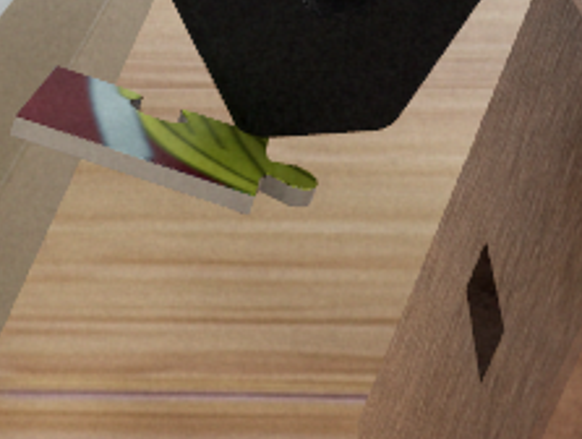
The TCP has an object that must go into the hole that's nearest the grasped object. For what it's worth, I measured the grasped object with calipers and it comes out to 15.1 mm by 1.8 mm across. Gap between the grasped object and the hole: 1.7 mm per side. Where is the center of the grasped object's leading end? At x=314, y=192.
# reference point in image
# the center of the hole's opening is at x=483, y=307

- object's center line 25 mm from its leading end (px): x=35, y=98
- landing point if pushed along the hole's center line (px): x=502, y=257

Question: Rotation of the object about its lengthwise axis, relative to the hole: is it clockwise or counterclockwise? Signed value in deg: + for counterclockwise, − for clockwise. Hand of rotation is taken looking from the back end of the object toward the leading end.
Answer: 0

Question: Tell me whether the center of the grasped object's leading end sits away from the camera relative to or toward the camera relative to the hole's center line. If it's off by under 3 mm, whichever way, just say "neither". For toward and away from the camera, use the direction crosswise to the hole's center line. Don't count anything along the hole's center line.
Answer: neither
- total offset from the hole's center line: 0.47 cm
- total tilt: 1°
